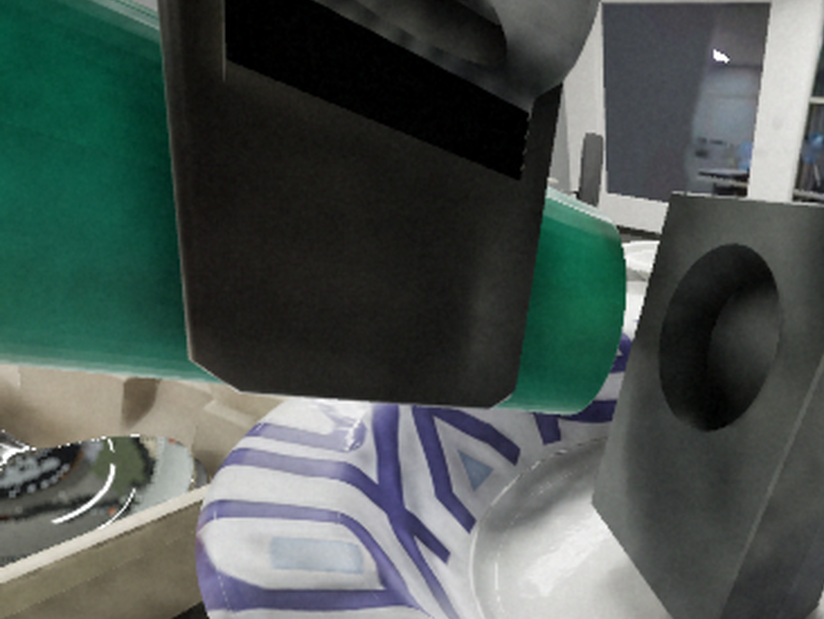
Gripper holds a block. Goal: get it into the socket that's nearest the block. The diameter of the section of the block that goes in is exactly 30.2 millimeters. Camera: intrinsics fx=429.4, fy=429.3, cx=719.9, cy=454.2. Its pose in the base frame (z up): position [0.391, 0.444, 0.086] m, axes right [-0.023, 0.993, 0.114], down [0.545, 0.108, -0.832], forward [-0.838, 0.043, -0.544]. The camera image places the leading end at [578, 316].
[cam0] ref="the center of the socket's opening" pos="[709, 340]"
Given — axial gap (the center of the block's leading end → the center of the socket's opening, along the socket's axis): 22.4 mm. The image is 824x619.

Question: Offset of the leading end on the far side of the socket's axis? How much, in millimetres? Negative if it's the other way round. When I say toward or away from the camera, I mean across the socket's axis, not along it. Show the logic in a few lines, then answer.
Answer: Leading end at [578, 316], socket at [709, 340]
Gap along the axis ≈ 22.4 mm
Pushed straight in, it lands at [694, 345]
Its miss has a component of 13.3 px away from the camera
Scale that way ≈ 3.32 px/mm
Offset = 13.3 / 3.32 = 4.0 mm
Final answer: 4.0

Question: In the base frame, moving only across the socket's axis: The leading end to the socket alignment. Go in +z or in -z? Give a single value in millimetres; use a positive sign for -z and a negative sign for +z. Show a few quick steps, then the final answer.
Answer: Move down in the image ≈ -1.6 mm, along [0.32, -0.13, -0.94]
Move away from the camera ≈ -4.0 mm, along [-0.77, -0.62, -0.18]
z: -1.6 × -0.94 + -4.0 × -0.18 = 2.2 mm
Final answer: -2.2

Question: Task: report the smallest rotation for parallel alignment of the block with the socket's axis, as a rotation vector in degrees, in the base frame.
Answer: [1, 0, -1]

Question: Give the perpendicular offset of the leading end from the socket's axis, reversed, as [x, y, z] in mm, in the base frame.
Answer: [2.6, 2.7, 2.2]
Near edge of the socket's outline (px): [774, 356]
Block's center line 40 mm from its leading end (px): [144, 206]
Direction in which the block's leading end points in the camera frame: [0.74, 0.03, 0.68]
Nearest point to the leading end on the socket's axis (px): [590, 308]
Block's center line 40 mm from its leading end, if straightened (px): [147, 209]
